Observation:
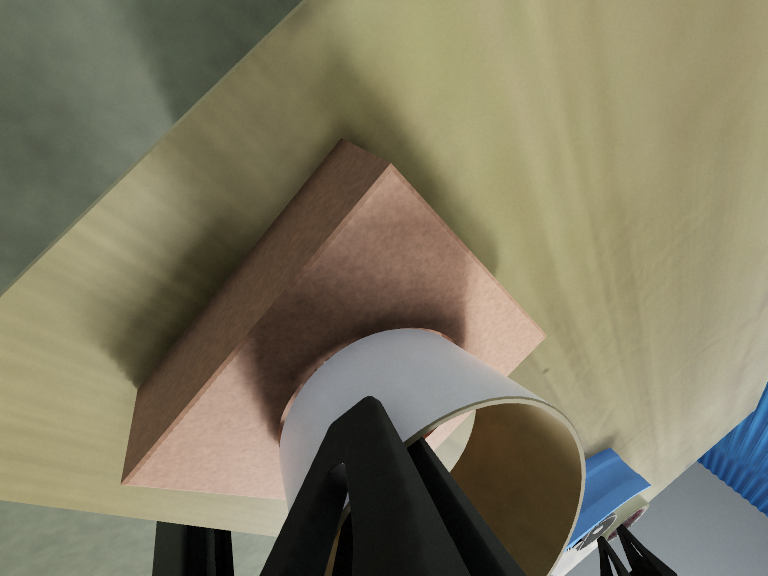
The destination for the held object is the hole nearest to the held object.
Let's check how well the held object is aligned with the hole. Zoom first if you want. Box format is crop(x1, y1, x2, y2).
crop(200, 216, 560, 576)
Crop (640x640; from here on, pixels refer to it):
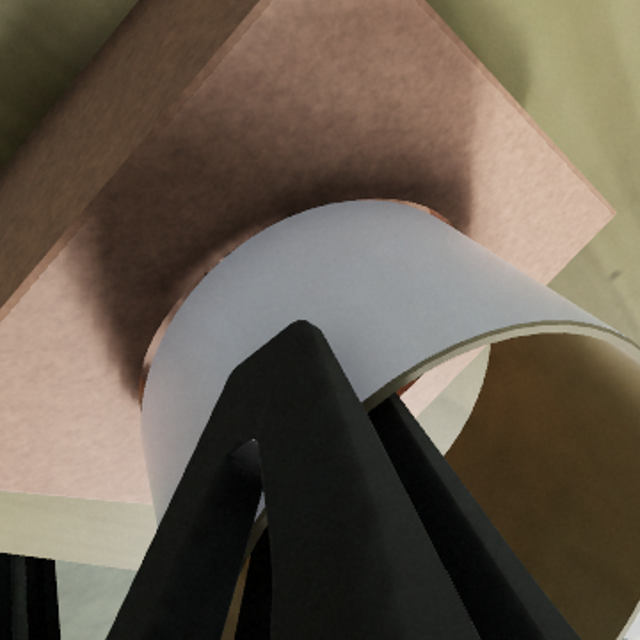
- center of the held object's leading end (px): [339, 383]
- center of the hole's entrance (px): [321, 345]
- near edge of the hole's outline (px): [261, 232]
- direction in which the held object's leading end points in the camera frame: [-0.39, -0.22, 0.89]
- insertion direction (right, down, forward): [-0.41, -0.49, 0.77]
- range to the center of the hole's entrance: 15.0 cm
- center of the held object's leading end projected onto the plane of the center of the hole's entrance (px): [315, 337]

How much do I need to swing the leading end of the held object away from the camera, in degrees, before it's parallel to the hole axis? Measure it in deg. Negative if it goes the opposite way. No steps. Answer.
-16.6

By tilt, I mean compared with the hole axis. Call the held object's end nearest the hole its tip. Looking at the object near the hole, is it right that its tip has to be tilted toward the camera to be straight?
Yes

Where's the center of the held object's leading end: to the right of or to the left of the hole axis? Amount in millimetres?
0 mm

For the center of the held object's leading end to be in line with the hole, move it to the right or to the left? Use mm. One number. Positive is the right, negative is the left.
0

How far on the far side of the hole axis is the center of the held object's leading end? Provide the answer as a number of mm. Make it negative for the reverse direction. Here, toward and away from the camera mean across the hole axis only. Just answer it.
-4

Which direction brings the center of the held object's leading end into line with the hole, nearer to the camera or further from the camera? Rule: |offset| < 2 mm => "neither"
further
